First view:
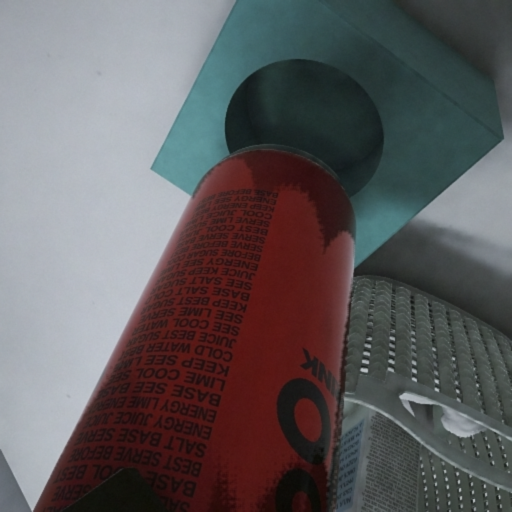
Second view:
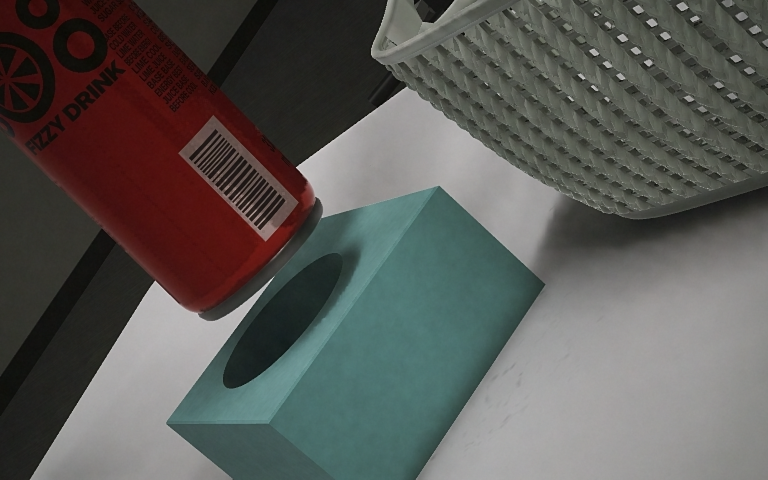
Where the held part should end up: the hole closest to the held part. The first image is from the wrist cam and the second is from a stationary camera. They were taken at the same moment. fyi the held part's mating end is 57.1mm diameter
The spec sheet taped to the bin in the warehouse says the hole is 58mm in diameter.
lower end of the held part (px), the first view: (275, 209)
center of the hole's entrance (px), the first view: (301, 140)
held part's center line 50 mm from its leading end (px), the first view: (246, 314)
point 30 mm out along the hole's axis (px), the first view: (280, 185)
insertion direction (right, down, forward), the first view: [0.28, -0.63, 0.72]
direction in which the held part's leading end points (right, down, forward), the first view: [0.19, -0.66, 0.73]
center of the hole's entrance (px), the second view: (282, 319)
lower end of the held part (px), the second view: (265, 263)
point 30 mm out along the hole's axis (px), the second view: (215, 262)
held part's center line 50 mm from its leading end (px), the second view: (155, 152)
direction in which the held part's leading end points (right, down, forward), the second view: [0.68, 0.70, 0.22]
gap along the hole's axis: 20.3 mm
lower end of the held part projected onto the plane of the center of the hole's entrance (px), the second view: (311, 303)
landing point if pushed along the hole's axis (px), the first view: (288, 179)
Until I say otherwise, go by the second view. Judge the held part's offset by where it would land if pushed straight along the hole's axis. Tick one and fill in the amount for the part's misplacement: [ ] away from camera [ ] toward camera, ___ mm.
Toward camera, 14.1 mm
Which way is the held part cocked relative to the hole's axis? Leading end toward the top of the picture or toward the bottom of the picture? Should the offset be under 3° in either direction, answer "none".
down
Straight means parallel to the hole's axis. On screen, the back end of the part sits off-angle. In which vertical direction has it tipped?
Up
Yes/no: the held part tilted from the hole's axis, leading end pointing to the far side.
no
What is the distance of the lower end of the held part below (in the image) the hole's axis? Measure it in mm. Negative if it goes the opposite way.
-10.2
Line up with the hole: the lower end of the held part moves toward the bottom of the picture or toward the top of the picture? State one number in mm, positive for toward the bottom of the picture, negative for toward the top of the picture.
10.2
